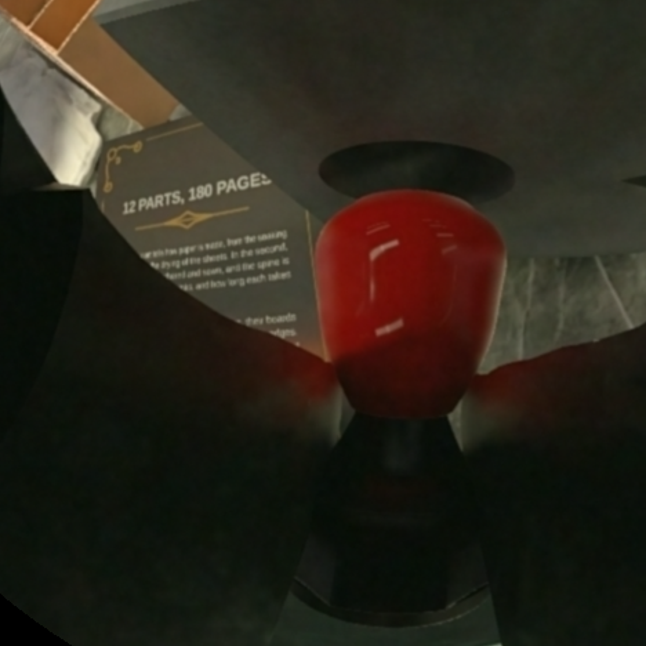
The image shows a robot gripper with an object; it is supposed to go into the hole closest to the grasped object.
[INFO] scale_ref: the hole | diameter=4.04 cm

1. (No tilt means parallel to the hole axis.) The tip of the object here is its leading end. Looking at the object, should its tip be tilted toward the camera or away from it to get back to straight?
toward

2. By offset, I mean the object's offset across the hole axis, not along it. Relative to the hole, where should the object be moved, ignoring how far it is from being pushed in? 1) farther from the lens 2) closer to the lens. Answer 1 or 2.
2

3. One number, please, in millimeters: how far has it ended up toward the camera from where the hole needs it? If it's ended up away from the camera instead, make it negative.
-2.9 mm

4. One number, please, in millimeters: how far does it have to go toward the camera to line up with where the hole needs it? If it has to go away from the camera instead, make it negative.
+2.9 mm
